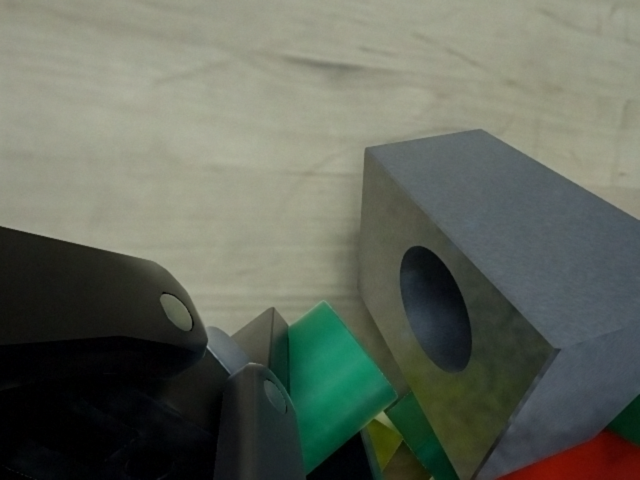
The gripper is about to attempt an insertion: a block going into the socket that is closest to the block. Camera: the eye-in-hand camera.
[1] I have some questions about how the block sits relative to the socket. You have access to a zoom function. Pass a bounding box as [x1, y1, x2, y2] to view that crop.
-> [230, 210, 500, 480]
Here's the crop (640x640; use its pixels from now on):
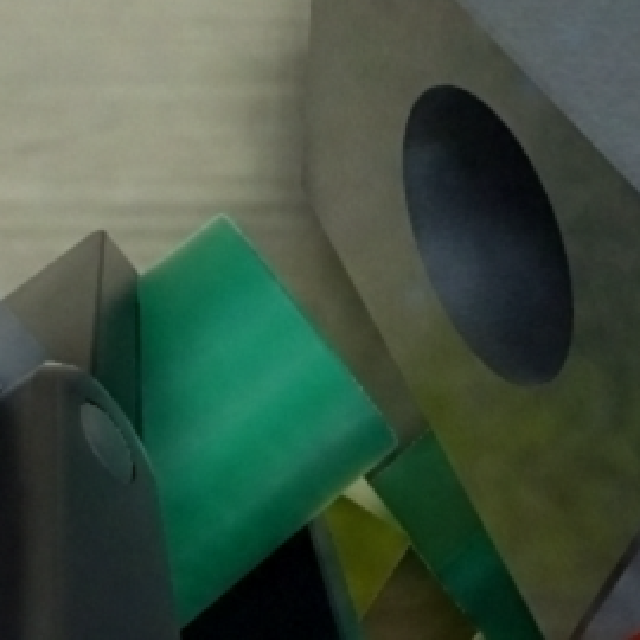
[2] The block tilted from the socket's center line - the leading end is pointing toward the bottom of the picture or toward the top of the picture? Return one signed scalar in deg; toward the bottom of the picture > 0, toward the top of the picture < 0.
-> -22
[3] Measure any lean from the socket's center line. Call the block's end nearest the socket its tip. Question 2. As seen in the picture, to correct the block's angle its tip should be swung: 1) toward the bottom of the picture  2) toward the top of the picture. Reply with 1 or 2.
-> 1
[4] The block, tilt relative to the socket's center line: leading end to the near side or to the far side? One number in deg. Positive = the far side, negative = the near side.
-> -12
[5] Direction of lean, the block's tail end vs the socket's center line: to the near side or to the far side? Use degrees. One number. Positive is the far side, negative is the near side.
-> 12
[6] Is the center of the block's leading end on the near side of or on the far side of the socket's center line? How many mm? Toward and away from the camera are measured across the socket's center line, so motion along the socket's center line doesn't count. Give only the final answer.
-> 8.0 mm to the far side
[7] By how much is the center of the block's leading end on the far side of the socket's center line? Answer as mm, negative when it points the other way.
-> 8.0
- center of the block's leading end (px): [307, 322]
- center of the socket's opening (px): [474, 232]
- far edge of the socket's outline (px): [418, 251]
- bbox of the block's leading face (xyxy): [223, 211, 400, 443]
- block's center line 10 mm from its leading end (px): [234, 381]
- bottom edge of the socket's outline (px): [529, 388]
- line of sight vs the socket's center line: 64°
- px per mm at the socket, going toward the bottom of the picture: 9.8
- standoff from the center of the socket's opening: 18.1 mm
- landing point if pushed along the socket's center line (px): [456, 279]
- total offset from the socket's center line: 9.0 mm
